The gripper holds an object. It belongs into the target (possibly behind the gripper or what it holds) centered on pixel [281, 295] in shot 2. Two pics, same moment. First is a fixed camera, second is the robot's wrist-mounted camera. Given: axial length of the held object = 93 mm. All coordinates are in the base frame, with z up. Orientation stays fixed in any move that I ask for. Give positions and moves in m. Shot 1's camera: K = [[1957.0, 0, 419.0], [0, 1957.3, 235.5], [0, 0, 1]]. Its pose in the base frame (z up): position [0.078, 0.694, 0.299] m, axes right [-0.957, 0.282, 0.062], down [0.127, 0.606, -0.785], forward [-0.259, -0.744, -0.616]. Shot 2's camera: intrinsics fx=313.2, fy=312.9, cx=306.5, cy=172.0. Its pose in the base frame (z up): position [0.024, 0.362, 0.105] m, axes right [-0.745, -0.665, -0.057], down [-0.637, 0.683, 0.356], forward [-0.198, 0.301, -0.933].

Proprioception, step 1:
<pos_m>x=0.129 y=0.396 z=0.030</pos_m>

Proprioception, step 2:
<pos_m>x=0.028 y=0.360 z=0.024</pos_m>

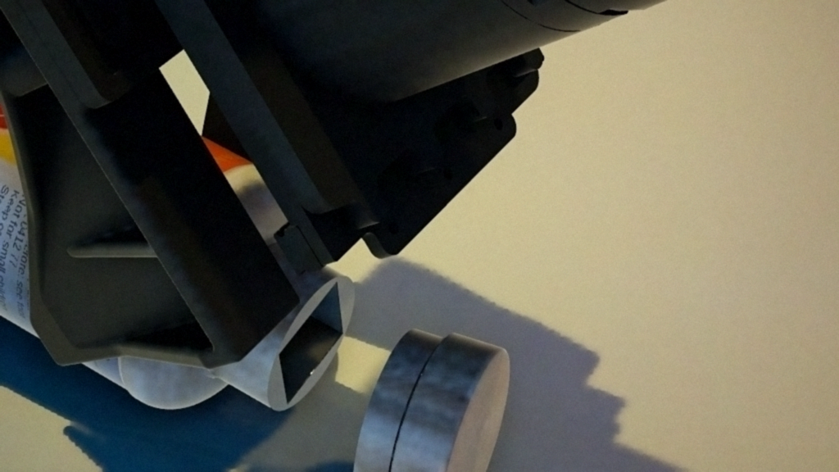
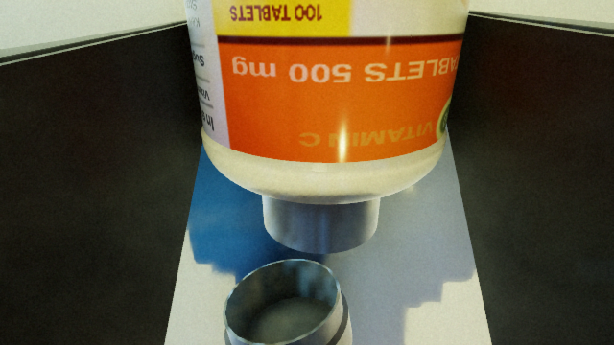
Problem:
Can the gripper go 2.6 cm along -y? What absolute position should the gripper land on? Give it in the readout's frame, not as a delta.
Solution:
x=0.028 y=0.334 z=0.024
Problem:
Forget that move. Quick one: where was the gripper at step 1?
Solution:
x=0.129 y=0.396 z=0.030
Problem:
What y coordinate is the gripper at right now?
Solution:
0.360
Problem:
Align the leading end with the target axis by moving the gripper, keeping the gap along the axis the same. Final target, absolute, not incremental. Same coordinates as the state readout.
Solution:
x=0.038 y=0.372 z=0.027
